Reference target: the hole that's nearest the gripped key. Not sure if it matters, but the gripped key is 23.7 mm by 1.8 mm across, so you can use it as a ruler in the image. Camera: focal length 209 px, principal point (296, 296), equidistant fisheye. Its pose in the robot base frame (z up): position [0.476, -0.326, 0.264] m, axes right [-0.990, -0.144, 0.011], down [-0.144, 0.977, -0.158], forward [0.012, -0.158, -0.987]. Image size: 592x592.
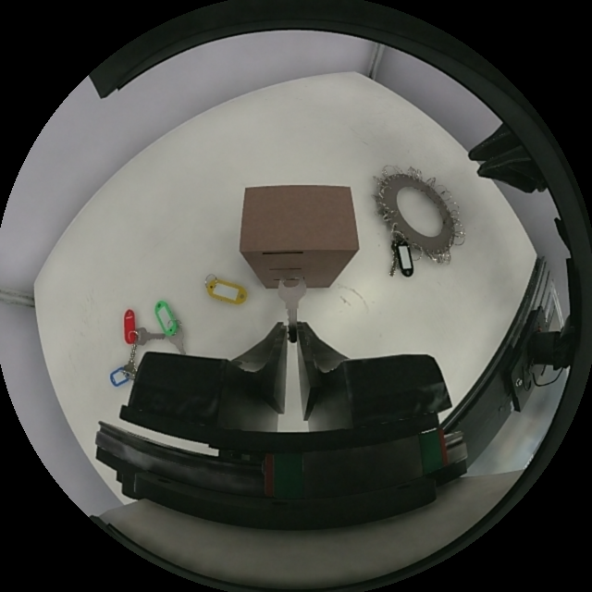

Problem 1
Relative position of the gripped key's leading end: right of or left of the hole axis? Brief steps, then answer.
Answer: Leading end at (291, 275), hole at (285, 269)
Gap along the axis ≈ 5.1 mm
Pushed straight in, it lands at (291, 268)
Its miss has a component of 6.5 px right
Scale that way ≈ 1.3 px/mm
Offset = 6.5 / 1.3 = 5.0 mm
=> right
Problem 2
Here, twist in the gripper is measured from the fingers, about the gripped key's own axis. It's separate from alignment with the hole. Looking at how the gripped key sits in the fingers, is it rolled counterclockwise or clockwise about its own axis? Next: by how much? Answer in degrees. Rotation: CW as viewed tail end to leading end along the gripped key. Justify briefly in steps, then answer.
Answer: Across its leading end, its midline runs from (281, 276) to (302, 273)
Square in the fingers, that would run from (279, 275) to (303, 274)
So it's rolled about 27° counterclockwise
=> 27 degrees counterclockwise
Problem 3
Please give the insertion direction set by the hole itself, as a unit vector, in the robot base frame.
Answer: [0.16, -0.99, 0.00]
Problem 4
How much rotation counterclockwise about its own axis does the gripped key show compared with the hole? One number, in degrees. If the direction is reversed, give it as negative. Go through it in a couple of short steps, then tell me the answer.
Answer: Across its leading end, its midline runs from (281, 276) to (302, 273)
Matched to the hole, that would run from (279, 275) to (303, 274)
So it's rolled about 27° counterclockwise
=> 27
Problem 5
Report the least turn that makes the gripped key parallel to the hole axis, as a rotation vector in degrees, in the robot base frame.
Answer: [1, 0, 0]
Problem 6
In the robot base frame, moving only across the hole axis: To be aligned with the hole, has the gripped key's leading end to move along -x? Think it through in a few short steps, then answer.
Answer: Move right ≈ -5.0 mm, along [-0.99, -0.16, -0.02]
Move farther from the camera ≈ 0.7 mm, along [0.02, 0.00, -1.00]
x: -5.0 × -0.99 + 0.7 × 0.02 = 5.0 mm
=> no
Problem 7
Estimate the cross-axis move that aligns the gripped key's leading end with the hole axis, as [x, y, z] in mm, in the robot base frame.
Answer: [4.9, 0.8, -0.6]
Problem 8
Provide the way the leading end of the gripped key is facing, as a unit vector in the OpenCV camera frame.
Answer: [-0.01, -0.99, 0.15]
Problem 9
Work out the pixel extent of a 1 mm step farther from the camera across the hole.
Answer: 0.4
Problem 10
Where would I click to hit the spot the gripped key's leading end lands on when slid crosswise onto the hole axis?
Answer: (285, 275)
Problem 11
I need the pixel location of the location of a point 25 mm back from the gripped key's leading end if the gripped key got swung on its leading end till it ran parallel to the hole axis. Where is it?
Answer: (292, 307)
